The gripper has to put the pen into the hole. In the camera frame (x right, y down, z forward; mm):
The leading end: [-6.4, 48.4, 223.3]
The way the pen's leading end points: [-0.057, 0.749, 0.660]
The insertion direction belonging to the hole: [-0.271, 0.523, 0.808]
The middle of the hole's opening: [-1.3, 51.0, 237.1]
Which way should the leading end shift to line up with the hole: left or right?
Right
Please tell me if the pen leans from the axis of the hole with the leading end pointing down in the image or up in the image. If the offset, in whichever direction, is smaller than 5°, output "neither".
Down
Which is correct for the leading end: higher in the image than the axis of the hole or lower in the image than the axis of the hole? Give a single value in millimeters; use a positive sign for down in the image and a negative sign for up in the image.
5.4
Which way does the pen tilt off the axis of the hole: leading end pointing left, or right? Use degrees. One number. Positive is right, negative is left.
11.9
